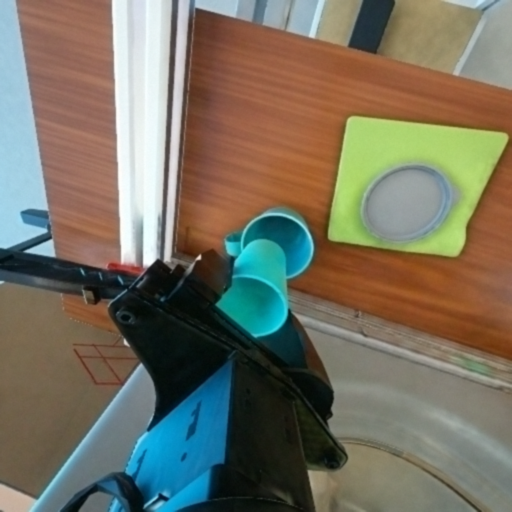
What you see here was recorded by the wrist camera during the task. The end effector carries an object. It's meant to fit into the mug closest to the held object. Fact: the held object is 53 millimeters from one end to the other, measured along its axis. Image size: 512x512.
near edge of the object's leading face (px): [270, 239]
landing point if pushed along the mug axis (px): [270, 242]
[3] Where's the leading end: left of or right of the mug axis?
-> left
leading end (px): [264, 257]
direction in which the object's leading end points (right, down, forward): [0.19, -0.49, 0.85]
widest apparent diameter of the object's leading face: 43 px
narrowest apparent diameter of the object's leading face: 36 px
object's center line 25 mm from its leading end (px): [257, 277]
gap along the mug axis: 27.8 mm
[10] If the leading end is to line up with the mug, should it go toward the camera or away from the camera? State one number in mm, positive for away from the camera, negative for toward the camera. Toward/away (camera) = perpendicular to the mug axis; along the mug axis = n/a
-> +3.8
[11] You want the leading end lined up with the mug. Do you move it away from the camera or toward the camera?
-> away
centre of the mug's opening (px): [276, 248]
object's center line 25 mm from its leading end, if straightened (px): [257, 276]
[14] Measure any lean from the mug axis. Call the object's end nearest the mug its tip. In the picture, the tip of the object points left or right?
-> left
